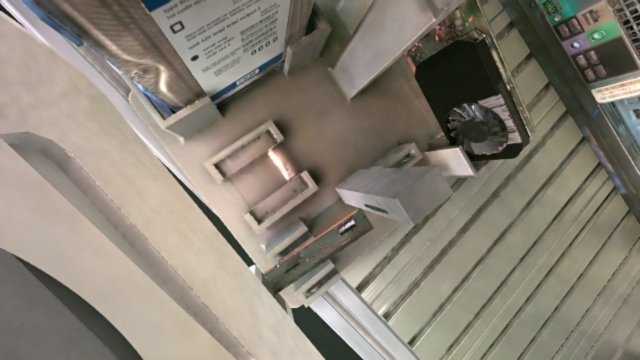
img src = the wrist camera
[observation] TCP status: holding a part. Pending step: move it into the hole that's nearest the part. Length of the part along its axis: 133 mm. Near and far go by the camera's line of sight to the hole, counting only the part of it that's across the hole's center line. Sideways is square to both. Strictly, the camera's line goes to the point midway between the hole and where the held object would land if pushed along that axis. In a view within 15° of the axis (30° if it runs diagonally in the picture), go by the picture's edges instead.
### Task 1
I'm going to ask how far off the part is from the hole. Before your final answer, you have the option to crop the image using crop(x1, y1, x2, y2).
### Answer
crop(240, 150, 450, 360)
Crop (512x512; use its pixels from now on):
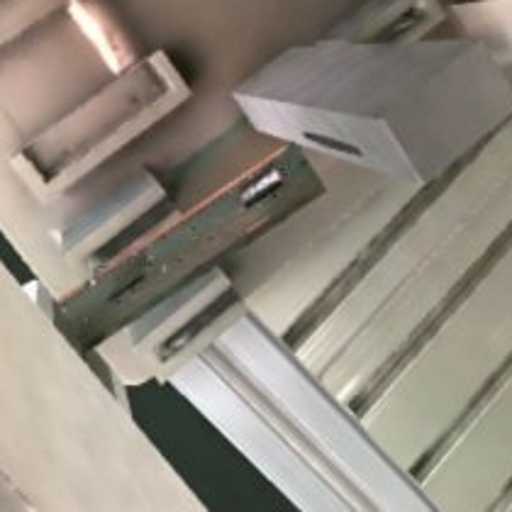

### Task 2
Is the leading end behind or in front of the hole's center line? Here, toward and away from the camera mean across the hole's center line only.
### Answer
In front

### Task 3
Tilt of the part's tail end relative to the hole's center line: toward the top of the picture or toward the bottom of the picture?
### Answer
Up

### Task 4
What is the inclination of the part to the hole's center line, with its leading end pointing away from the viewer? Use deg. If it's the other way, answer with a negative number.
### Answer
-14

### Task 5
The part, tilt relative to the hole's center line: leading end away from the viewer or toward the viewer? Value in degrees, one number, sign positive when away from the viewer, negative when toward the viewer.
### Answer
-14
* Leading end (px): x=308, y=162
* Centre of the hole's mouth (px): x=329, y=142
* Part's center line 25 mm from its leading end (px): x=214, y=226
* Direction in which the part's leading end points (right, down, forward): [0.82, -0.57, -0.07]
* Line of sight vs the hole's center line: 74°

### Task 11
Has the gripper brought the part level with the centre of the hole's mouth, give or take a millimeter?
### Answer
No
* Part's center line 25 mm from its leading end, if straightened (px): x=217, y=234
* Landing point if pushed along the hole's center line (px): x=350, y=129
